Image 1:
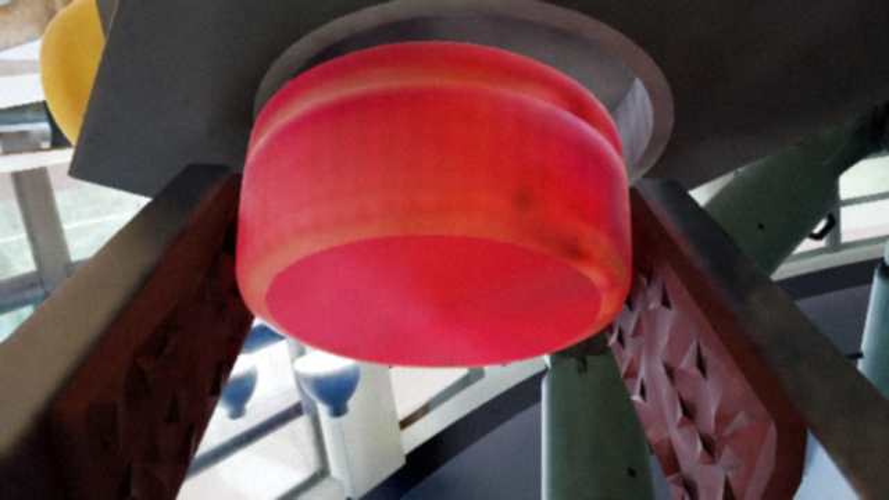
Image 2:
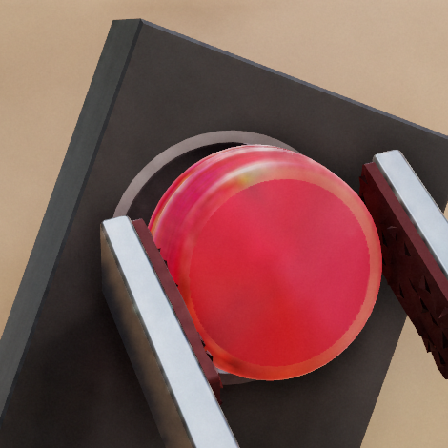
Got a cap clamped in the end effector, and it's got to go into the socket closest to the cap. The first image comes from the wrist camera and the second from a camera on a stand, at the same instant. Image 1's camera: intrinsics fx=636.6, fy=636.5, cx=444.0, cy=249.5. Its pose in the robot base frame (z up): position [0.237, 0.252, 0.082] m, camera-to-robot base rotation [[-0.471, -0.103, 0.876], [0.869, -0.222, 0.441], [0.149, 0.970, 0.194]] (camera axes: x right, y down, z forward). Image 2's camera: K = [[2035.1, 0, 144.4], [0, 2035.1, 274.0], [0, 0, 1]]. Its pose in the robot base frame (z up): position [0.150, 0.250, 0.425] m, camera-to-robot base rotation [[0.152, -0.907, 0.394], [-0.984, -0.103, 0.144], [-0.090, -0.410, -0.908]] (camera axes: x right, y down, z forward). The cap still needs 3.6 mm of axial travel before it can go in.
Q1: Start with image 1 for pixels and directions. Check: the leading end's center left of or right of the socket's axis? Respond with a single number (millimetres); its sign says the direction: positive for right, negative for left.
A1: -2.9
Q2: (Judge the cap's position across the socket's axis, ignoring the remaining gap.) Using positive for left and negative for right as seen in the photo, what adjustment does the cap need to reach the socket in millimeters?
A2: -2.9 mm
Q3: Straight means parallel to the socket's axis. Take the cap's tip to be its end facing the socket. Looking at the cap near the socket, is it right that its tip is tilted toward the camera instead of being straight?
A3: No
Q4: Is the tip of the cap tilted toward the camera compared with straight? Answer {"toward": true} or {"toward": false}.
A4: {"toward": false}
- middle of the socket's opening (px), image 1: [461, 148]
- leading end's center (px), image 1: [436, 175]
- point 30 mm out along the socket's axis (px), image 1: [461, 410]
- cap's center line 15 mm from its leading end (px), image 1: [434, 295]
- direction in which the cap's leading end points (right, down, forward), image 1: [0.01, -0.88, 0.47]
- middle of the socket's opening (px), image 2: [229, 258]
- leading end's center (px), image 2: [250, 256]
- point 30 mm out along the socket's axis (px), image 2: [279, 276]
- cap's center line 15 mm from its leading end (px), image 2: [276, 271]
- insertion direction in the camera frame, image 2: [-0.24, -0.11, 0.96]
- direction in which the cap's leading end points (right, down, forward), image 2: [-0.26, -0.18, 0.95]
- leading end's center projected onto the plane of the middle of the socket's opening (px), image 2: [244, 254]
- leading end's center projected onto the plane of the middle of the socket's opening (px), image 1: [436, 148]
